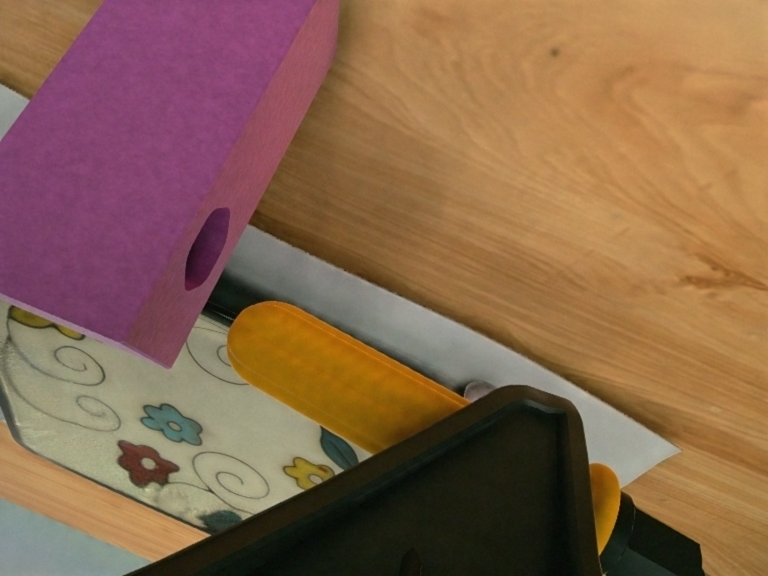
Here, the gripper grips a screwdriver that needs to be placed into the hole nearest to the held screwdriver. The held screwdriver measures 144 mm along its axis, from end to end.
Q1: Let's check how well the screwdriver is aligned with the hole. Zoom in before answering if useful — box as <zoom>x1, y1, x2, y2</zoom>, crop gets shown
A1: <zoom>70, 20, 540, 490</zoom>
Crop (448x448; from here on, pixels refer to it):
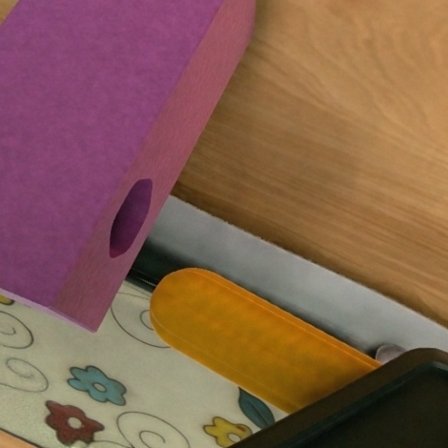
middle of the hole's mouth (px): x=131, y=218
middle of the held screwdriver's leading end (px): x=158, y=290
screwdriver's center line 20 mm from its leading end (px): x=243, y=337
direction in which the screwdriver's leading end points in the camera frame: [-0.88, -0.46, 0.14]
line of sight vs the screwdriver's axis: 70.3 degrees
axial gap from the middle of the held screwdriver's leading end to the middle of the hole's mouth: 12 mm
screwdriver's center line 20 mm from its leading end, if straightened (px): x=250, y=328
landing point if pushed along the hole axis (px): x=102, y=266

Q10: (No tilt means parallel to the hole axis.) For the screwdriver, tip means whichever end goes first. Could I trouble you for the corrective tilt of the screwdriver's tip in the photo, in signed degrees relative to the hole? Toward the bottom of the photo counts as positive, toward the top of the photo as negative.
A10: +5.8°

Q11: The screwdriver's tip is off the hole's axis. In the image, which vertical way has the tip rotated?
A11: Up

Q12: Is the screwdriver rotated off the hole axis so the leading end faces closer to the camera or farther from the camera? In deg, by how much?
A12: 8.1 degrees farther

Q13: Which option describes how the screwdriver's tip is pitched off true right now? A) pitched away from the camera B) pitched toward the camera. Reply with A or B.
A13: A

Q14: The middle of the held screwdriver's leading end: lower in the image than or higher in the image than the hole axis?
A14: lower

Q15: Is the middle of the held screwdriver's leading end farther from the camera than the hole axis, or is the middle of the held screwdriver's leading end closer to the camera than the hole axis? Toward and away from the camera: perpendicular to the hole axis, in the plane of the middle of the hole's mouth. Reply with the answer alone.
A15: closer

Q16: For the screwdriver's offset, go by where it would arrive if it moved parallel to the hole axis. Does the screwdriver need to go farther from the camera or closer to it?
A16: Farther from the camera, by 4 mm.
